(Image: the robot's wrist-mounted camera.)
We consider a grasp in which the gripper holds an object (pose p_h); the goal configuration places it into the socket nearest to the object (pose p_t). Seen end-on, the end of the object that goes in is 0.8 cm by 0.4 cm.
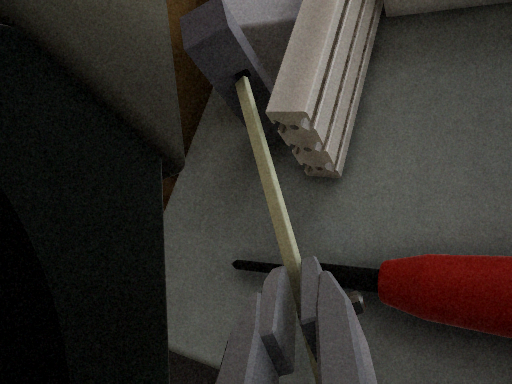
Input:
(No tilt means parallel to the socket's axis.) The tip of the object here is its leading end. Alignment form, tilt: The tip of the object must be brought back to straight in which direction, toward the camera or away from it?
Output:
The tip must be brought back 6° away from the camera.

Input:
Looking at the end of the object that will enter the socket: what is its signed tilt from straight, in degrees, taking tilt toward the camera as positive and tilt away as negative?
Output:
6°

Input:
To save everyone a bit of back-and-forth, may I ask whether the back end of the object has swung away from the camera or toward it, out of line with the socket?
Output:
Away

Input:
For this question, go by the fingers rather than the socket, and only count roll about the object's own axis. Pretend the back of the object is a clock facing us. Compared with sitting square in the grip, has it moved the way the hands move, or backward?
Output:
It has moved backward, 27°.

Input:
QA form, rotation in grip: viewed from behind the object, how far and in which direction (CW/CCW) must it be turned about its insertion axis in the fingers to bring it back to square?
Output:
27° CW

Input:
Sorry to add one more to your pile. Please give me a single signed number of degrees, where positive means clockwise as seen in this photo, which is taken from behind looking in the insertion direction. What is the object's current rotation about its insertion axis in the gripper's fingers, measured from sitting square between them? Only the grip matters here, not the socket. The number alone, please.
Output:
-27

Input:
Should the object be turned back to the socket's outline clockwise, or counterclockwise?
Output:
clockwise

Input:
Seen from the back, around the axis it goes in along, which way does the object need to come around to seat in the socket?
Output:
Clockwise
